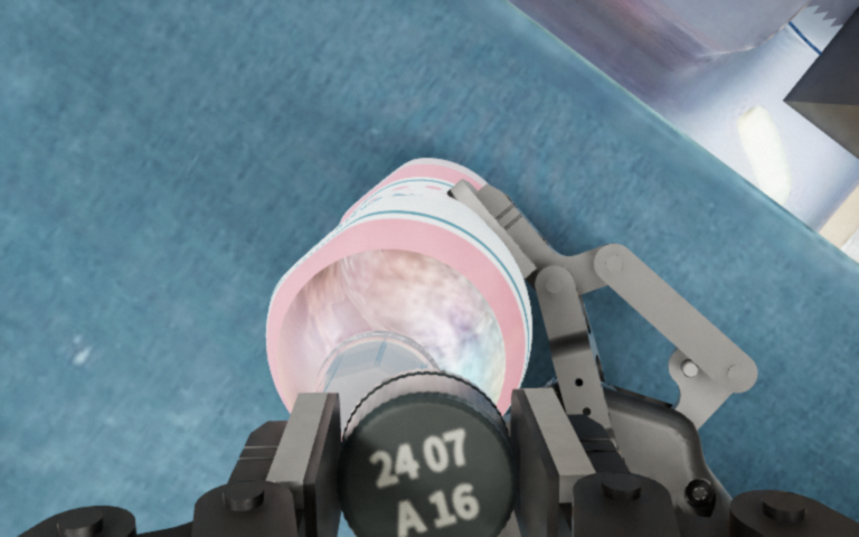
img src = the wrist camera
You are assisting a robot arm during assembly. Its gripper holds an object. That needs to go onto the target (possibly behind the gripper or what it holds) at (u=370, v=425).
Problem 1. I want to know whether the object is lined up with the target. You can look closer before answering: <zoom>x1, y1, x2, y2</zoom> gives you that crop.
<zoom>170, 137, 570, 537</zoom>
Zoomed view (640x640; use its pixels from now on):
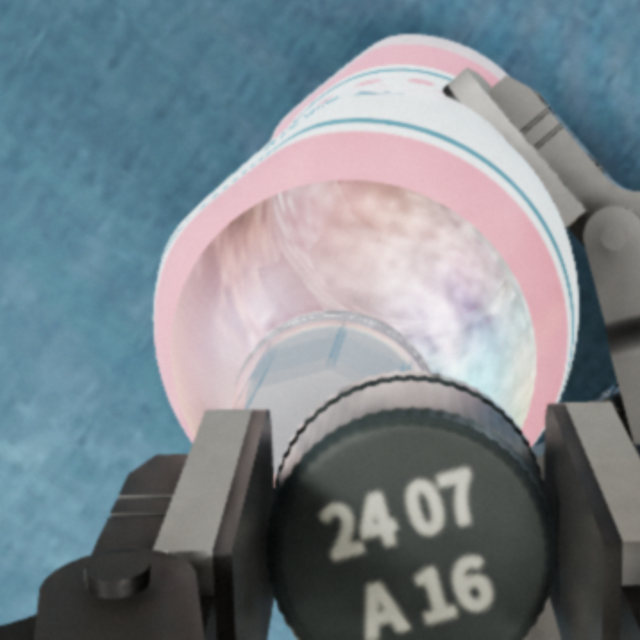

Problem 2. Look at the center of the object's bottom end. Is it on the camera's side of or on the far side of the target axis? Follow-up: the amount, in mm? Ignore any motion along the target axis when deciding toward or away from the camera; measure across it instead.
0.7 mm to the far side

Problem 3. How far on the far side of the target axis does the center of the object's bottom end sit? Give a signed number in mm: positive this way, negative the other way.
+0.7

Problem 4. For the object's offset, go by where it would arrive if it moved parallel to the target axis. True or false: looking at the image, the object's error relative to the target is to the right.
True

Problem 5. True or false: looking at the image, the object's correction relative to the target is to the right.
False

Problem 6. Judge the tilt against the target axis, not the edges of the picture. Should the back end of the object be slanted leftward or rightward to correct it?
It should be slanted leftward.

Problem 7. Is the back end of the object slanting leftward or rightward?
It slants rightward.

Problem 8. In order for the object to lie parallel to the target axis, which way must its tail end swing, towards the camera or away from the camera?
away

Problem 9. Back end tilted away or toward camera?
toward
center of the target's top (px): [320, 461]
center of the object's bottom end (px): [408, 502]
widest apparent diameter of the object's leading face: 270 px
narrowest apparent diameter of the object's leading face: 263 px
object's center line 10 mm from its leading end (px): [410, 529]
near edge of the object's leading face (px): [436, 372]
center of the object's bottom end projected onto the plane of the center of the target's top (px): [410, 486]
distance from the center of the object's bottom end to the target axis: 11.1 mm
